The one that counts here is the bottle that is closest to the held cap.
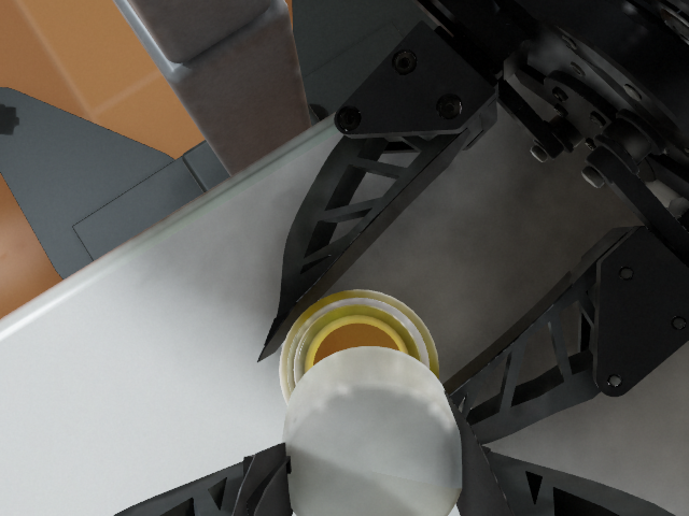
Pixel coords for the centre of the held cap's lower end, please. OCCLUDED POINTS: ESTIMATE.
(368, 424)
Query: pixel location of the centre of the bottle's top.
(360, 371)
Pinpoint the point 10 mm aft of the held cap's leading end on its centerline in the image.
(371, 451)
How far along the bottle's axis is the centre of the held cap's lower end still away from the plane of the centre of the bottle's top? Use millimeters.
Unclear when looking along the axis: probably 1 to 16 mm. A look from the side would help.
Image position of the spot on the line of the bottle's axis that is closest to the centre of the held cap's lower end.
(360, 371)
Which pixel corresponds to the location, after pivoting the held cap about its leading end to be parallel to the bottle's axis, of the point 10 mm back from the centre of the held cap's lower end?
(369, 428)
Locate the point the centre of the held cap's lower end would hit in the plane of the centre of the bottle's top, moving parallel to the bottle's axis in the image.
(368, 420)
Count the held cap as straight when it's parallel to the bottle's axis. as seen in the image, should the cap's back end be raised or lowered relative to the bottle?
it should be raised.
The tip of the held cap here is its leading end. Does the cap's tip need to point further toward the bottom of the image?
Yes
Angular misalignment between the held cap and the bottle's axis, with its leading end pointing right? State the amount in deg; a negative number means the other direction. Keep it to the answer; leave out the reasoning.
-1.9
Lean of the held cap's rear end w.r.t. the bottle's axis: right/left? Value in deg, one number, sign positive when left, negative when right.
-1.9
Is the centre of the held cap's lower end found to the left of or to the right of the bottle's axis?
right
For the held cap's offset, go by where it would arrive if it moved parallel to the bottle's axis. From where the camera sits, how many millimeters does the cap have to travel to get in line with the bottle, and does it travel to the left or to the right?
1 mm, to the left
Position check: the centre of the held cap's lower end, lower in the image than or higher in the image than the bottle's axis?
lower
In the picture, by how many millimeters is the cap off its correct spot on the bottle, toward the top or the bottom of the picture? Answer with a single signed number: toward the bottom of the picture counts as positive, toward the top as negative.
+10 mm
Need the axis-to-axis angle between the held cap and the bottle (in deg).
22.4
